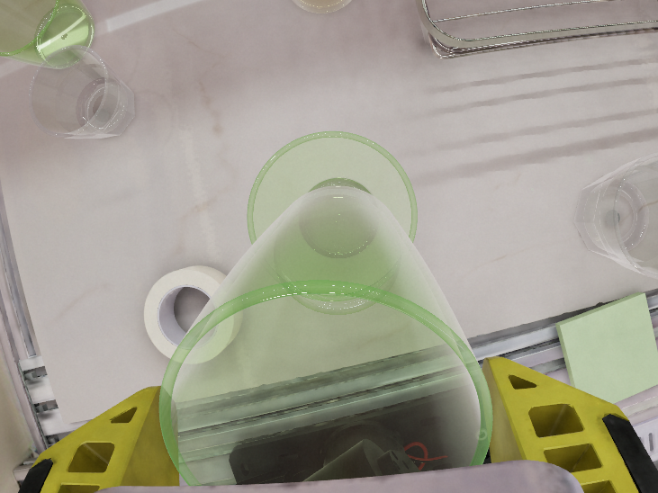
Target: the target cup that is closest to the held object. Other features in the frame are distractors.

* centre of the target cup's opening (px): (331, 216)
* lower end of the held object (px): (337, 248)
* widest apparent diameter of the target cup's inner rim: 161 px
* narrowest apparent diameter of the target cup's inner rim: 159 px
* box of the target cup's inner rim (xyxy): [252, 136, 412, 296]
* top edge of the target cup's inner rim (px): (331, 135)
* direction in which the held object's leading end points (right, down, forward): [-0.06, -0.38, 0.92]
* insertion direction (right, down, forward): [-0.06, -0.09, 0.99]
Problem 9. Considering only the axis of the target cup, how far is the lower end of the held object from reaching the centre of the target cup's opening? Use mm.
Can't tell exactly when looking along the axis: roughly 0 to 18 mm. A look from the side would settle it.
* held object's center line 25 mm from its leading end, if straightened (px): (336, 250)
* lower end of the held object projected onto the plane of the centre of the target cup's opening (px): (338, 247)
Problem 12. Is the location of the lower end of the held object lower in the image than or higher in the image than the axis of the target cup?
lower
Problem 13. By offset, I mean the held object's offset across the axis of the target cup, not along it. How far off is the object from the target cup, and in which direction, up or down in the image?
15 mm down
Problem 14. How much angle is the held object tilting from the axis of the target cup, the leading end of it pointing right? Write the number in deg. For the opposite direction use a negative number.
0
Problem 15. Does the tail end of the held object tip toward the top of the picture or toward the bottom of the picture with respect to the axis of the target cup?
down
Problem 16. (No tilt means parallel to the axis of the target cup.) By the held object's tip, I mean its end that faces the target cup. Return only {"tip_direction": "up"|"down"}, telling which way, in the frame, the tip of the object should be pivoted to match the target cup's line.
{"tip_direction": "down"}
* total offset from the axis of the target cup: 15 mm
